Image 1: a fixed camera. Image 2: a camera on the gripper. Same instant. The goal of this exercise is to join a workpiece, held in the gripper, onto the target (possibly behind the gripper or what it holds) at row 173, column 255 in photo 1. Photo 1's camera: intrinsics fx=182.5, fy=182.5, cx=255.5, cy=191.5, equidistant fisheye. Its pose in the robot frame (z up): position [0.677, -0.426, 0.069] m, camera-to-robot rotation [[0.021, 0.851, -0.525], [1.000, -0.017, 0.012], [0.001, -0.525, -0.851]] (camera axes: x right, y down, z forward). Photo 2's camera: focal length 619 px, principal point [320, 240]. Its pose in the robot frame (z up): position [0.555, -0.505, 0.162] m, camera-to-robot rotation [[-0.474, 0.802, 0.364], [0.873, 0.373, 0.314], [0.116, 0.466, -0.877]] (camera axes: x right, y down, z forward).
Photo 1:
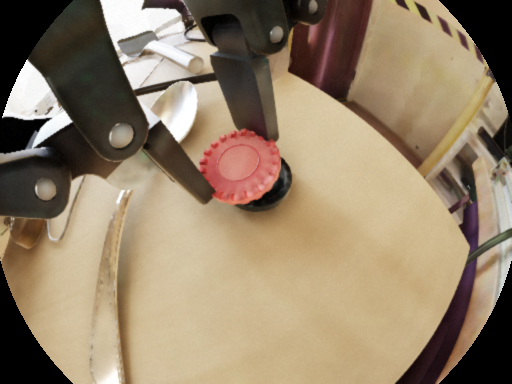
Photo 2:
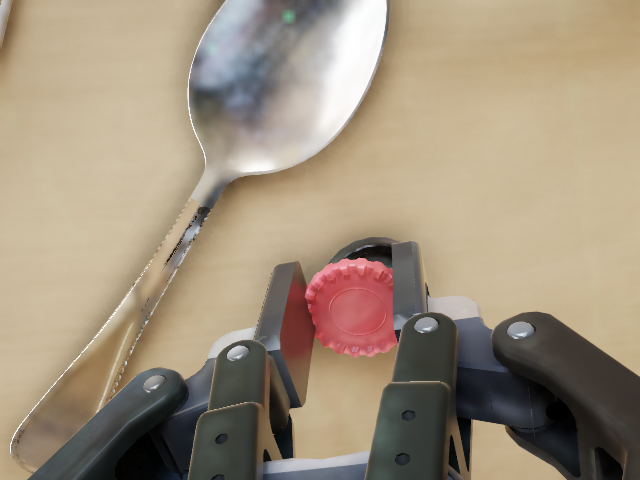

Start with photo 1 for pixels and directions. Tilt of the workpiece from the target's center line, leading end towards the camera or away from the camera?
away
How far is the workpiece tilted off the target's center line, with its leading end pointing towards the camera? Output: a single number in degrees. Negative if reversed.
-7
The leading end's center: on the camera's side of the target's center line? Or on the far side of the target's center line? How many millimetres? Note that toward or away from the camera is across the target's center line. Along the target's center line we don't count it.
2.2 mm to the camera's side
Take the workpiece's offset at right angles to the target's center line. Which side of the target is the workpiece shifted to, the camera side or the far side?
The camera side, 2.2 mm.
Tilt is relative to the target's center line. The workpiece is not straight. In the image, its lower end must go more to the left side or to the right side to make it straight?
left
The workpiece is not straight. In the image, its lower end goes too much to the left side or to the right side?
right
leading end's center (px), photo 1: [240, 167]
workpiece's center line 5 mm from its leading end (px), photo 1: [236, 160]
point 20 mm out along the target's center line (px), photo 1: [256, 139]
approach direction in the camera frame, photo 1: [0.00, 0.52, 0.85]
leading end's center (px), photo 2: [358, 303]
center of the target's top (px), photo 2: [375, 290]
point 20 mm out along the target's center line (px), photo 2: [389, 329]
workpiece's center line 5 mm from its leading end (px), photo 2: [357, 313]
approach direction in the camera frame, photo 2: [-0.12, -0.47, 0.88]
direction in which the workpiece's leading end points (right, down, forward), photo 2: [0.11, -0.48, 0.87]
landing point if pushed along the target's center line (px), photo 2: [354, 290]
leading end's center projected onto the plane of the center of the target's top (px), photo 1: [241, 178]
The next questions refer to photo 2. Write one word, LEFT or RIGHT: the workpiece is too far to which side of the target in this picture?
LEFT
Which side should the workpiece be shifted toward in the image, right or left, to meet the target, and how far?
Right, 6.1 mm
